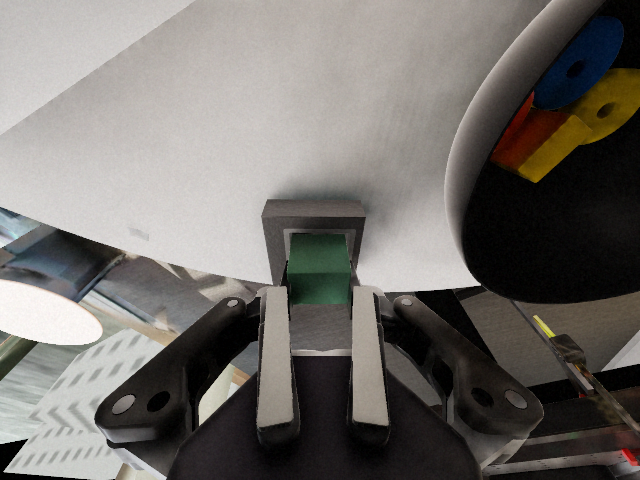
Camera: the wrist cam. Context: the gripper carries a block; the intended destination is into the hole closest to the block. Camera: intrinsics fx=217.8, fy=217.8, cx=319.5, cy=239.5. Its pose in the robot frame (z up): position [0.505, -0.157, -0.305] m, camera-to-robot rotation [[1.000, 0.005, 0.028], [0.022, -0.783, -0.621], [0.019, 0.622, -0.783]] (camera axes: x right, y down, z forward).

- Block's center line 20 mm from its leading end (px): (318, 270)
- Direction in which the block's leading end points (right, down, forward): [-0.02, -0.64, 0.77]
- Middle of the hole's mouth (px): (319, 252)
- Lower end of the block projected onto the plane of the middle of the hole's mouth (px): (318, 249)
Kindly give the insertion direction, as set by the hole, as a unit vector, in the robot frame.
[0.00, 0.00, -1.00]
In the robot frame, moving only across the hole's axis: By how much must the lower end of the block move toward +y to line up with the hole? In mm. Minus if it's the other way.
-3
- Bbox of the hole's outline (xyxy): [288, 232, 350, 269]
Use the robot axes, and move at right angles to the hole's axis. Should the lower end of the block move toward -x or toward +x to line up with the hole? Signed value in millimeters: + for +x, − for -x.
1
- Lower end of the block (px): (318, 250)
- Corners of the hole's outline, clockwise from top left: (288, 232), (350, 232), (345, 269), (292, 269)
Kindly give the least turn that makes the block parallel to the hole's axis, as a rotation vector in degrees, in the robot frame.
[-1, 0, 0]
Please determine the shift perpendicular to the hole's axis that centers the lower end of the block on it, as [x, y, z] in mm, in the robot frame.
[0.6, -2.9, 0.0]
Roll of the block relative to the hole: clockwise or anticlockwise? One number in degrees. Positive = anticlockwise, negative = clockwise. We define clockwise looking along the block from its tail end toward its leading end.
1.5
